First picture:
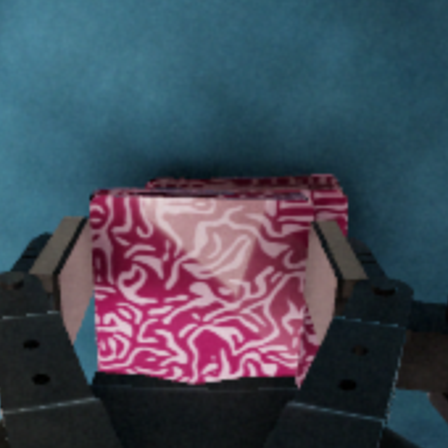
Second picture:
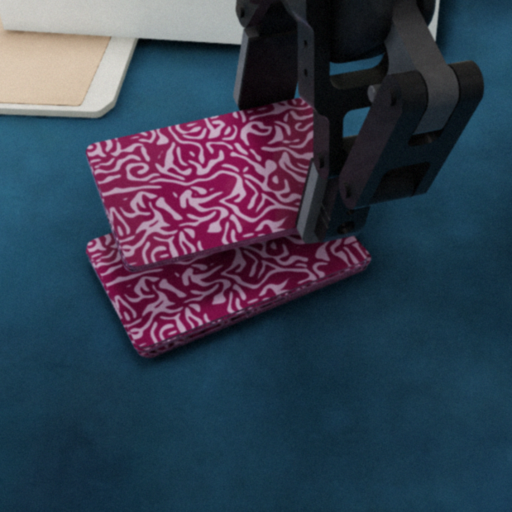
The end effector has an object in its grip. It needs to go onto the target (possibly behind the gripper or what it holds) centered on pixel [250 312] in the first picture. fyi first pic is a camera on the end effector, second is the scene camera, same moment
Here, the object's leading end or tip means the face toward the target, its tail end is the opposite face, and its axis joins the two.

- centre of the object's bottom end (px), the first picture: (196, 328)
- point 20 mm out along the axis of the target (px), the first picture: (242, 354)
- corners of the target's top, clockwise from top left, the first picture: (145, 187), (349, 189), (334, 407), (172, 398)
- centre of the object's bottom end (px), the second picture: (224, 183)
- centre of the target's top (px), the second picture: (223, 250)
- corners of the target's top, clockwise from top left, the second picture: (82, 242), (298, 163), (372, 259), (137, 351)
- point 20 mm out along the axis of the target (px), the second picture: (218, 210)
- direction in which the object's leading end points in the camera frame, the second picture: [-0.03, 0.64, 0.76]
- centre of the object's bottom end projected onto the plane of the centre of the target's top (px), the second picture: (229, 220)
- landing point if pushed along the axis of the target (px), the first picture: (207, 291)

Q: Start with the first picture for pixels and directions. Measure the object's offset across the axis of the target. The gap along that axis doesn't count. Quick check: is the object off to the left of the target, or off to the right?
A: It's off to the left.

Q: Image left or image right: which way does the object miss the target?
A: Image left

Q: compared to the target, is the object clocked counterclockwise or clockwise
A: clockwise

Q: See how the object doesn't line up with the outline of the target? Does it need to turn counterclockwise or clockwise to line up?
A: counterclockwise

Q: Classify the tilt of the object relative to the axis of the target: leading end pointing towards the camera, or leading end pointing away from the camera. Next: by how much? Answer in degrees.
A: 7° away

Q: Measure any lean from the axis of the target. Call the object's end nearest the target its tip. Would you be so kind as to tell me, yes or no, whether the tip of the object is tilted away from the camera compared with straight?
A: Yes

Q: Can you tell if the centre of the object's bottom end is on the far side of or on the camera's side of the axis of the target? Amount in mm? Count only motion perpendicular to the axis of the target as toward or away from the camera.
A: 4.7 mm to the camera's side

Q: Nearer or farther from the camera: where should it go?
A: farther

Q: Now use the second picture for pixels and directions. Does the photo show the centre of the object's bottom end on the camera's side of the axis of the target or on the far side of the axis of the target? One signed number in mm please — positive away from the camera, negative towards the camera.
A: 14.9

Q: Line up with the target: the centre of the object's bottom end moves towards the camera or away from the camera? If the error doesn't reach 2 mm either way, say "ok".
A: towards
